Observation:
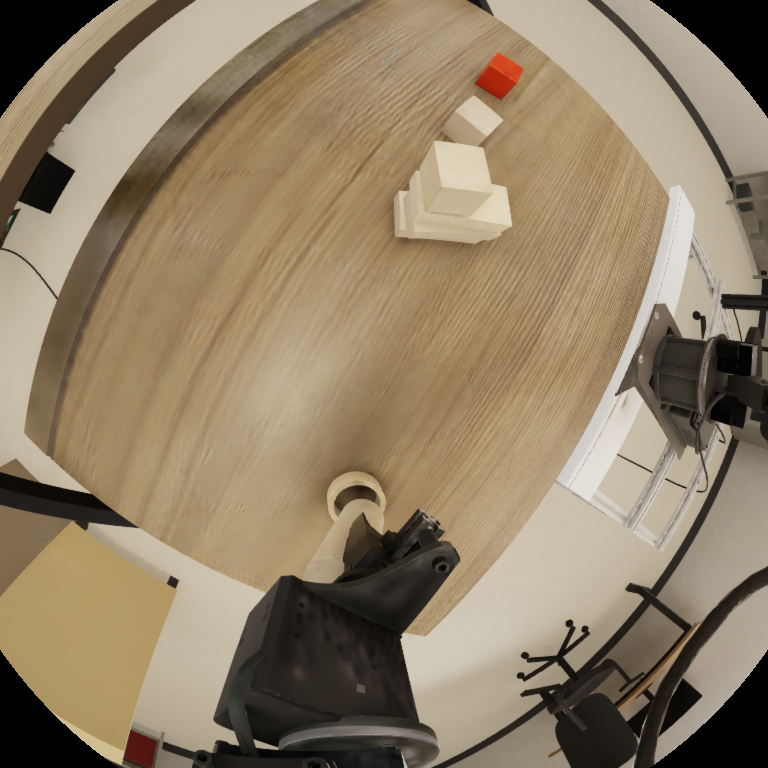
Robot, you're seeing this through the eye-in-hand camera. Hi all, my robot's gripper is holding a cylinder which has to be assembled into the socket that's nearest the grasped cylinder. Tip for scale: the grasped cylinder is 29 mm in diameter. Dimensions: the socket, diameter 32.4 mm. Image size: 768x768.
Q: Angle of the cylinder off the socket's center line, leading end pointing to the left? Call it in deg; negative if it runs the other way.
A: -12
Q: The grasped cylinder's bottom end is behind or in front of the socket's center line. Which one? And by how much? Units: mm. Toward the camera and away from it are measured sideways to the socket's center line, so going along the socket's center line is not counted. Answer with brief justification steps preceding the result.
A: Leading end at (362, 518), socket at (357, 505)
Gap along the axis ≈ 11.6 mm
Pushed straight in, it lands at (360, 510)
Its miss has a component of 4.9 px away from the viewer
Scale that way ≈ 1.18 px/mm
Offset = 4.9 / 1.18 = 4.2 mm
Answer: 4.2 mm behind
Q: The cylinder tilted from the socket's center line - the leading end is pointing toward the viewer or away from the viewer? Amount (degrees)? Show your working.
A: Leading end at (362, 518)
50 mm back along its center line: (350, 549)
If it were straight, that would be at (376, 566)
The difference has a component of 19.6 px toward the viewer
At about 1.36 px/mm, that's 19.6 / 1.36 = 14.4 mm
Its back end leans asin(14.4 / 50) = 17° that way, so its leading end points away from the viewer
Answer: 17° away
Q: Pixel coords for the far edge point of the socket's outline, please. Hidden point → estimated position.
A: (362, 523)
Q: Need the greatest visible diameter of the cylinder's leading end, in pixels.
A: 43
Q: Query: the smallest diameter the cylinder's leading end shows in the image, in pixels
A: 39
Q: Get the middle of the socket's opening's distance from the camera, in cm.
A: 23.0 cm
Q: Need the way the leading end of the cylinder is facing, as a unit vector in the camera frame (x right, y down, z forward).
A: [0.06, 0.08, 1.00]
